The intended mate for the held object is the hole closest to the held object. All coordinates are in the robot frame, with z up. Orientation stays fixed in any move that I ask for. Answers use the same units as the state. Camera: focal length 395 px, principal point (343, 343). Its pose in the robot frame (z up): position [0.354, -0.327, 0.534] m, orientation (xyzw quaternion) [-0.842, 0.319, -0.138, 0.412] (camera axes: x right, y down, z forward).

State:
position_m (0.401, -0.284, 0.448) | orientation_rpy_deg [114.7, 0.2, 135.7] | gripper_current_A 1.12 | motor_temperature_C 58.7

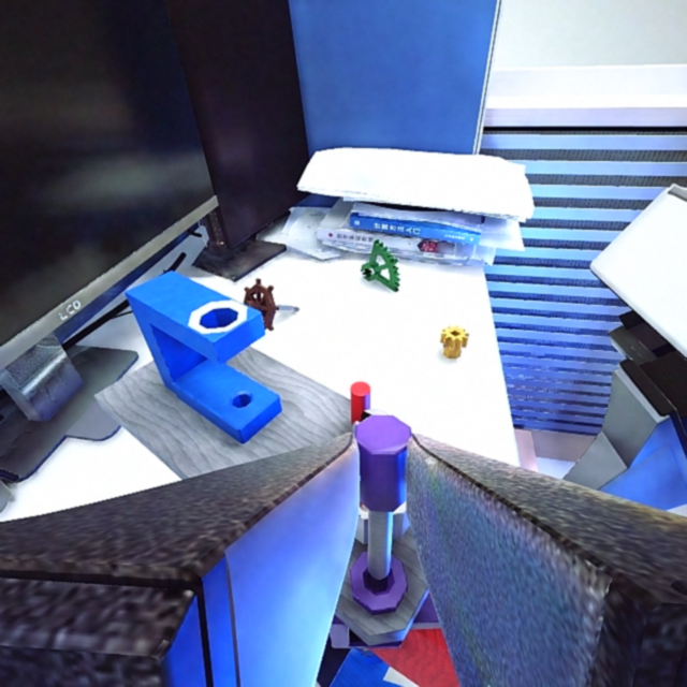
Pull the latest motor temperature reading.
58.7 C
